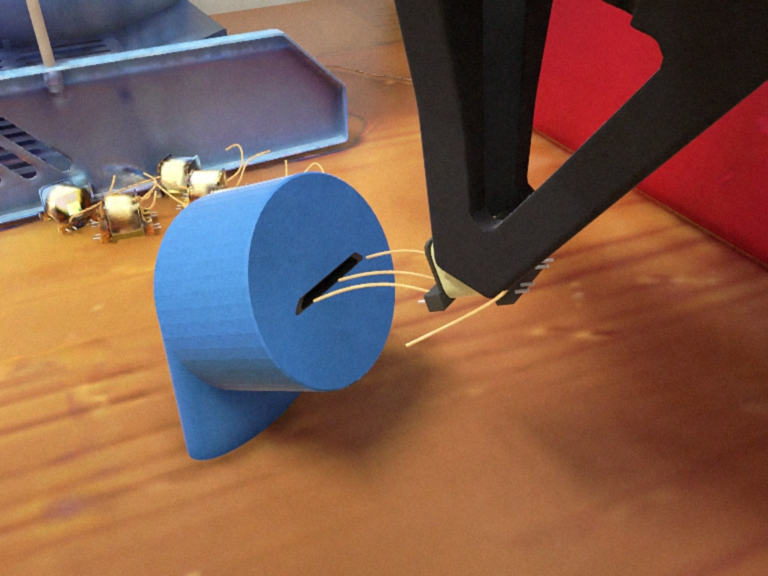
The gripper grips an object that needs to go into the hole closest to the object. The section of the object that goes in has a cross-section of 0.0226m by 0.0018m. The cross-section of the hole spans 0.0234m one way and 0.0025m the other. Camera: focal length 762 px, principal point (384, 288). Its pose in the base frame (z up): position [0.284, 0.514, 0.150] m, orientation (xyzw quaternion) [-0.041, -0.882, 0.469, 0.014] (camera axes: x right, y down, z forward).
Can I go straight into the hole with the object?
Yes. It's lined up and straight, so slide it straight in.
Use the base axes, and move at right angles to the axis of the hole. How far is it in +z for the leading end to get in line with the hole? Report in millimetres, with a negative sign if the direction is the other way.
0
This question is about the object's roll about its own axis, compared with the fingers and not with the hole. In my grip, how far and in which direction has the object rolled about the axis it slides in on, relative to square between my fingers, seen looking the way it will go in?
6° counterclockwise
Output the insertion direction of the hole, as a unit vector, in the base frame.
[0.75, -0.54, -0.39]
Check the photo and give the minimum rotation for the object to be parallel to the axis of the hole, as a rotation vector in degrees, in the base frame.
[-1, -1, 0]
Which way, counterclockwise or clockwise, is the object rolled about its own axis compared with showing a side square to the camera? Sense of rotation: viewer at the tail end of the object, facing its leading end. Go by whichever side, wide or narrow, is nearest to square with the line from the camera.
Counterclockwise
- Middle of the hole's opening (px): (329, 280)
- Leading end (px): (341, 278)
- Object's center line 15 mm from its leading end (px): (392, 270)
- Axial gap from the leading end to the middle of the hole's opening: 4 mm
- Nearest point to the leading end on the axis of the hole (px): (341, 279)
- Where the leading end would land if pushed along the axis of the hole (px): (329, 279)
